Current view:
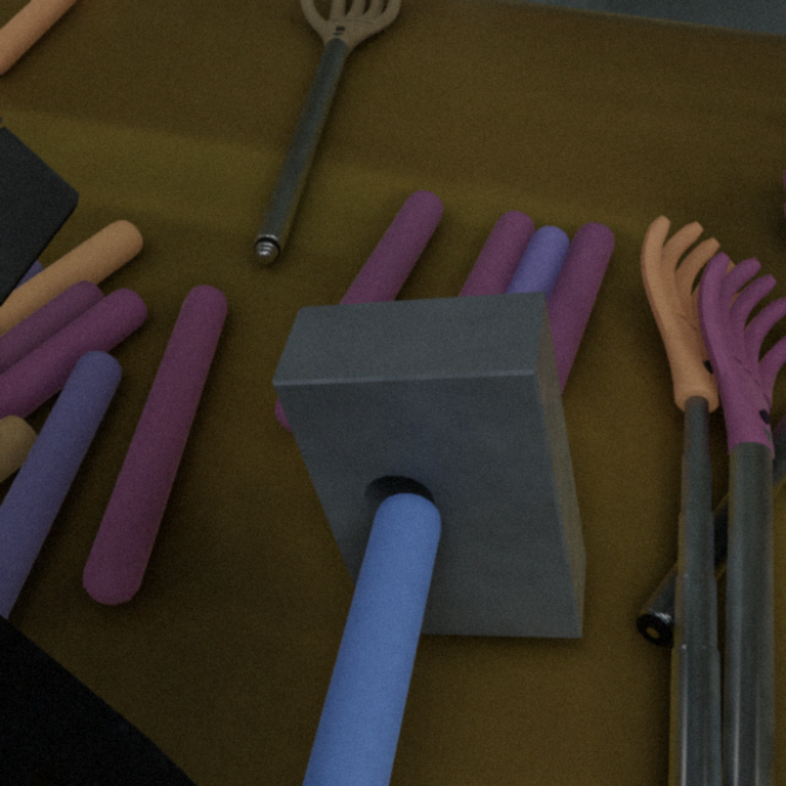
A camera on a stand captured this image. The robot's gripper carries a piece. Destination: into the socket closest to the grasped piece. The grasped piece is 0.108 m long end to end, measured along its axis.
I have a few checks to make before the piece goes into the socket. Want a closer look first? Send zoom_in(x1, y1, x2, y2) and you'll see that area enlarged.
zoom_in(300, 420, 610, 730)
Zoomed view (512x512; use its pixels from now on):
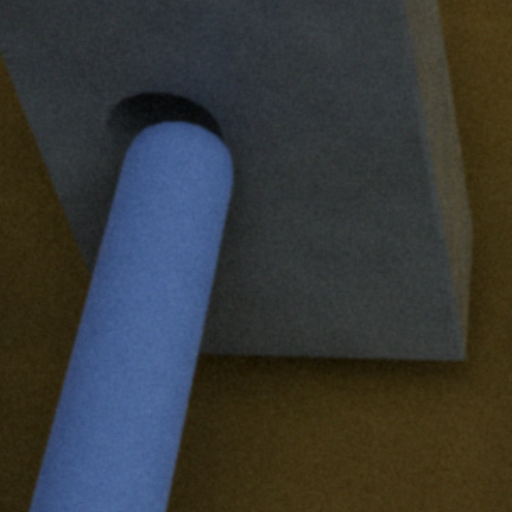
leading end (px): [183, 150]
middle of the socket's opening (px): [164, 130]
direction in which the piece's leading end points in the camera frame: [0.19, -0.68, 0.71]
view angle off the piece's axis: 51 degrees
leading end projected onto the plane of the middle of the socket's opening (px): [186, 133]

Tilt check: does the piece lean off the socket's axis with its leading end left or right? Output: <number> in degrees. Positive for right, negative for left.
1

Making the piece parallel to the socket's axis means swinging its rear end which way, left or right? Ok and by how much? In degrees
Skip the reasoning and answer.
right, 1 degree

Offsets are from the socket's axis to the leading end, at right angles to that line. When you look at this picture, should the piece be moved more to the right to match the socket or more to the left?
left

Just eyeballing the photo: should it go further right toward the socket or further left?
It should go further left.
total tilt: 1 degree
